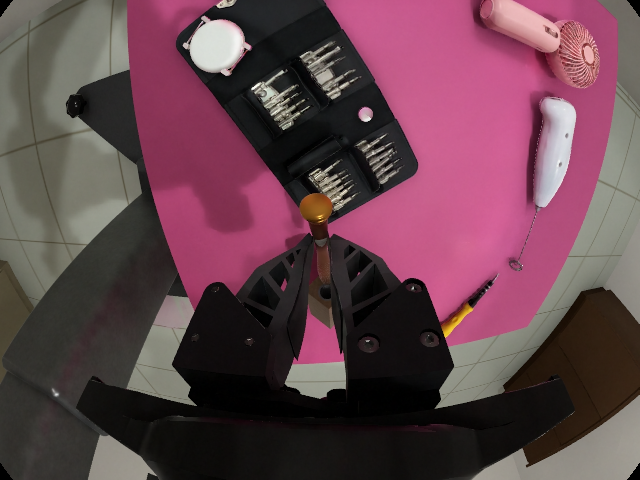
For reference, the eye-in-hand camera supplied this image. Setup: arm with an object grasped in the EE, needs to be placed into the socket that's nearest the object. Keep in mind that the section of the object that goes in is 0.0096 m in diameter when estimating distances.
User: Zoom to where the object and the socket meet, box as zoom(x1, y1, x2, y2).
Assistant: zoom(280, 230, 380, 330)
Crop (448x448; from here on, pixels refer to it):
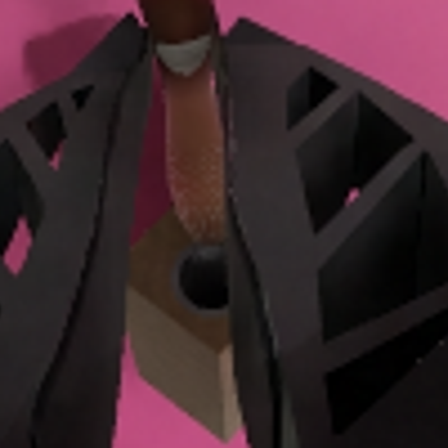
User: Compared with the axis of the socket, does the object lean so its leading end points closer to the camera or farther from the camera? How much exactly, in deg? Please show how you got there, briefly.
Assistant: Leading end at (208, 229)
50 mm back along its center line: (189, 100)
If it were straight, that would be at (196, 65)
The difference has a component of 32.6 px closer to the camera
At about 6.78 px/mm, that's 32.6 / 6.78 = 4.8 mm
Its back end leans asin(4.8 / 50) = 6° that way, so its leading end points farther from the camera
Answer: farther, 6°
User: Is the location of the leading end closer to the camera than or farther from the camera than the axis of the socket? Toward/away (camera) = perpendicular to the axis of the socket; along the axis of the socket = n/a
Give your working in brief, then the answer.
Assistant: Leading end at (208, 229), socket at (212, 277)
Gap along the axis ≈ 9.2 mm
Pushed straight in, it lands at (210, 252)
Its miss has a component of 25.6 px farther from the camera
Scale that way ≈ 5.44 px/mm
Offset = 25.6 / 5.44 = 4.7 mm
Answer: farther
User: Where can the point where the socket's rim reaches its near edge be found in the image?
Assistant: (215, 309)
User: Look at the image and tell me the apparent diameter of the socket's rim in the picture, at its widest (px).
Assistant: 68 px
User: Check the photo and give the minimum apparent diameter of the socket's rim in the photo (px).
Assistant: 62 px
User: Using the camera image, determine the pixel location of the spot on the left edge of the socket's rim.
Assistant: (178, 280)
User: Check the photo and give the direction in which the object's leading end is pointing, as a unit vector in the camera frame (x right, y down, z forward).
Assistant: [0.07, 0.46, 0.88]
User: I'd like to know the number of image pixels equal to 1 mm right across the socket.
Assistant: 6.0
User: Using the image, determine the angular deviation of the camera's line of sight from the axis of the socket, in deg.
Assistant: 22°
